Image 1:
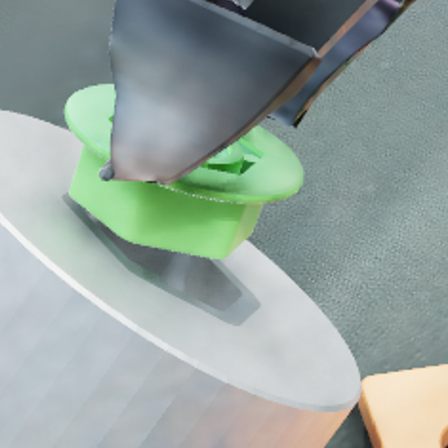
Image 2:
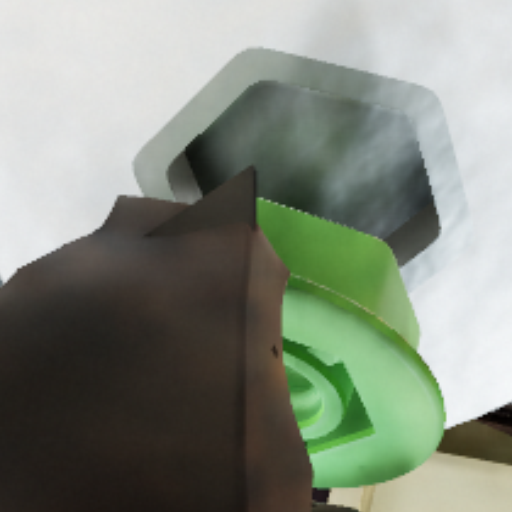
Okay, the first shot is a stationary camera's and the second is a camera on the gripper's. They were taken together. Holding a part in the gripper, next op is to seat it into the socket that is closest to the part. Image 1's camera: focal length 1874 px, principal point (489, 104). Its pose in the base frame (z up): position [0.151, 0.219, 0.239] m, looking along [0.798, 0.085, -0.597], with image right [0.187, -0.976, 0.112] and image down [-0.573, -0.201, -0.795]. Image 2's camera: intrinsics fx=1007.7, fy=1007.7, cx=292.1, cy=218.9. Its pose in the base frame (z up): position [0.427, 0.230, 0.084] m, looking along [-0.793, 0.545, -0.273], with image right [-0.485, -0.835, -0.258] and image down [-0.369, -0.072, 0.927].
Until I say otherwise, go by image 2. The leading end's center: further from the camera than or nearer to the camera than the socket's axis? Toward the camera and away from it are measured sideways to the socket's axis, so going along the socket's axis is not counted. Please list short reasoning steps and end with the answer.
Image 2: leading end at (290, 288), socket at (304, 202)
Image 1: leading end at (161, 214), socket at (164, 252)
Let g be the gap along the axis, d the offset away from image 2's camera, and s the offset to the right in image 2
s ≈ -0.3 mm
In image 2 it looks 8.6 mm out along the axis: 0.56 g + 0.83 d = 8.6
In image 1 it looks 4.1 mm out along the axis: 0.96 g - 0.24 d - 0.14 s = 4.1
Solving: g = 5.8 mm, d = 6.4 mm
Final answer: Further
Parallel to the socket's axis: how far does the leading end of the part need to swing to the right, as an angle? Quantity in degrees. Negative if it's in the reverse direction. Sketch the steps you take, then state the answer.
Leading end at (290, 288)
10 mm back along its center line: (262, 371)
If it were straight, that would be at (281, 357)
The difference has a component of 17.4 px to the left
At about 10.87 px/mm, that's 17.4 / 10.87 = 1.6 mm
Its rear end leans asin(1.6 / 10) = 9° that way, so its leading end points to the right
Final answer: -9
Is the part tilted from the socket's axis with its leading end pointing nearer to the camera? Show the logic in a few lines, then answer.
If it were straight, the part would be seen about 39° from end-on
It's seen about 54° from end-on
Its rear end leans 54 - 39 = 15° further from the camera, so its leading end points nearer to the camera
Final answer: Yes
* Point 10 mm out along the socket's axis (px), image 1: (203, 197)
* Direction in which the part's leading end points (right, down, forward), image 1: [-0.35, 0.90, 0.27]
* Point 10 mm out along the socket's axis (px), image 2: (296, 263)
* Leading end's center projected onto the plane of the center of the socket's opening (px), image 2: (295, 253)
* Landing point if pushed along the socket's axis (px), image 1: (138, 246)
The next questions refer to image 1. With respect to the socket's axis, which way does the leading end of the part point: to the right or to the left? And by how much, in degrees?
15° right
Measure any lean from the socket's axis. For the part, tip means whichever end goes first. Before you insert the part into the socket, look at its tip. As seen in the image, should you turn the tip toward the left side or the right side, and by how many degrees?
The left side, 15 degrees
